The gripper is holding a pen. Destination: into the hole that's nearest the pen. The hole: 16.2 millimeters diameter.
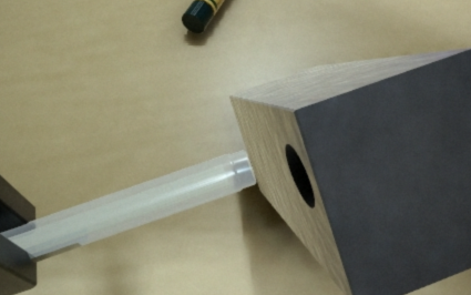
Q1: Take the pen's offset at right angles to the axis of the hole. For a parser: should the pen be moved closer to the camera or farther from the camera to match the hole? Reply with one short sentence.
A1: It should be moved closer to the camera.

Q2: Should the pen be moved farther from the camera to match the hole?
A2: No

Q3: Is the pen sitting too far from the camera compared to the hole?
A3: Yes

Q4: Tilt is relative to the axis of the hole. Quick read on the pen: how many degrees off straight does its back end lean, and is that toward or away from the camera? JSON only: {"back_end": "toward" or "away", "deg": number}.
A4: {"back_end": "away", "deg": 2}

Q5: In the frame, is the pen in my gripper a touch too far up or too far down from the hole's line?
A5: up

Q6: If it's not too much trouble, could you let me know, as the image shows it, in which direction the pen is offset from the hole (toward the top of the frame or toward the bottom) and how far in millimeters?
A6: Toward the top of the frame, 6.2 mm

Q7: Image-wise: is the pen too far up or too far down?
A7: Too far up
